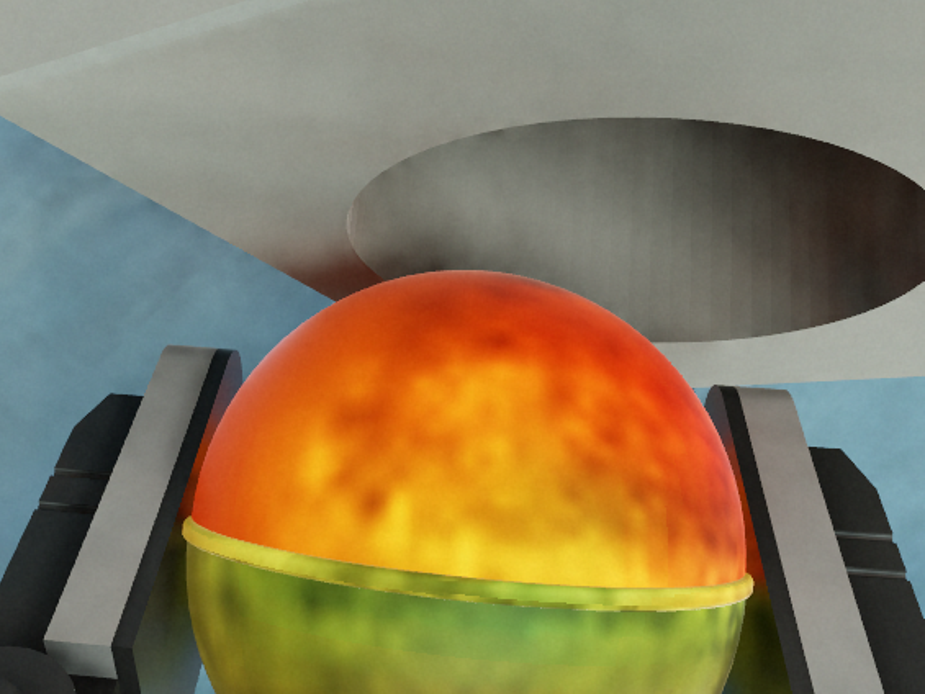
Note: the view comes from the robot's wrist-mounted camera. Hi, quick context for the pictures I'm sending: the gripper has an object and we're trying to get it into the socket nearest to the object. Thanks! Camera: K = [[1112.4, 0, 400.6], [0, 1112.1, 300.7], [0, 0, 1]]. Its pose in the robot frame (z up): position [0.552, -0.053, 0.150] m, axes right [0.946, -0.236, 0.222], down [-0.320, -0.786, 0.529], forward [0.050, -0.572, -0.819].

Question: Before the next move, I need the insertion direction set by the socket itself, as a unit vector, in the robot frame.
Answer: [0.41, 0.53, -0.74]

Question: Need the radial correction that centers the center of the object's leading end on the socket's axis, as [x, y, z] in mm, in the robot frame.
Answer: [11.6, -1.4, 5.4]

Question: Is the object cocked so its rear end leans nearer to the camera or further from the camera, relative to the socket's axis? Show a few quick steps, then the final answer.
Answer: If it were straight, the object would be seen about 70° from end-on
It's seen about 83° from end-on
Its rear end leans 83 - 70 = 13° further from the camera, so its leading end points nearer to the camera
Final answer: Further

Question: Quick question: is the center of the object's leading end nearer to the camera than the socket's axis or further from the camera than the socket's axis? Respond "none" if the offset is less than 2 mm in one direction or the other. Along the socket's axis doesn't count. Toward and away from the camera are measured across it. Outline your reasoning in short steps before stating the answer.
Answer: Leading end at [486, 273], socket at [631, 256]
Gap along the axis ≈ 1.9 mm
Pushed straight in, it lands at [488, 254]
Its miss has a component of 5.6 px further from the camera
Scale that way ≈ 4.08 px/mm
Offset = 5.6 / 4.08 = 1.4 mm
Final answer: none

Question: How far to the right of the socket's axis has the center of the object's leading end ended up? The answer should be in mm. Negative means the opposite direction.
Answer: -12.8

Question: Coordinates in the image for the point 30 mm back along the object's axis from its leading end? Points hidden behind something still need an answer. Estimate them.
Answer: [457, 607]

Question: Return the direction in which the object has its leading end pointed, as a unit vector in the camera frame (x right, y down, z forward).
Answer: [0.09, -0.99, 0.09]
